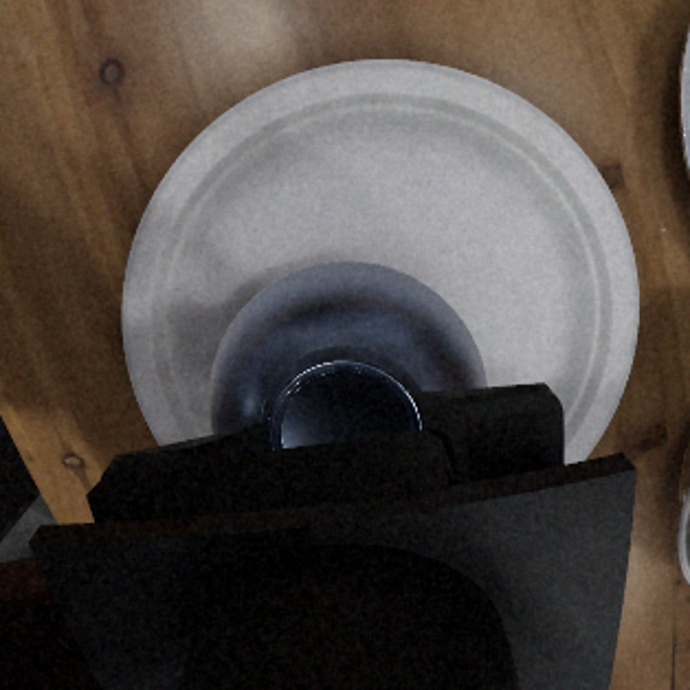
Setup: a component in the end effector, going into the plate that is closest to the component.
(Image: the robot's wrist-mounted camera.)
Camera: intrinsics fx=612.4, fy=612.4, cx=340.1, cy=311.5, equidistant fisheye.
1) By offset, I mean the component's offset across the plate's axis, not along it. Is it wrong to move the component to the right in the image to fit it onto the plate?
No

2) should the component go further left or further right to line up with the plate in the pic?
further right

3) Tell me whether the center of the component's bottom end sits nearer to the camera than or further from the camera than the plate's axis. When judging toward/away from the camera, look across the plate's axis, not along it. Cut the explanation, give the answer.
further

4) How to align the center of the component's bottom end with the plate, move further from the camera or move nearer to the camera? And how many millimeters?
18.7 mm nearer

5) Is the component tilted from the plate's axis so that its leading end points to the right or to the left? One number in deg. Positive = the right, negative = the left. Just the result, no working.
+0.2

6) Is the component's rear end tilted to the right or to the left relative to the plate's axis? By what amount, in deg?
0.2° left

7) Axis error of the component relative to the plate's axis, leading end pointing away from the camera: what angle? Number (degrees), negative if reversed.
+11.5

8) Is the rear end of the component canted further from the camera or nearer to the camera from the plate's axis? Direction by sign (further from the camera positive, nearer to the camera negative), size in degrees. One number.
-11.5
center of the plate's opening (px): [389, 339]
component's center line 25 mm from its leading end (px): [347, 413]
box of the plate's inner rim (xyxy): [151, 95, 611, 539]
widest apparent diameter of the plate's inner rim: 460 px
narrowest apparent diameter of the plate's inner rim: 444 px
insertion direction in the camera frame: [0.00, -0.25, 0.97]
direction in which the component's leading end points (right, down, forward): [0.03, -0.05, 1.00]
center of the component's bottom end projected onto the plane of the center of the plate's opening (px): [348, 386]
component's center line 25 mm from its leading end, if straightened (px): [349, 426]
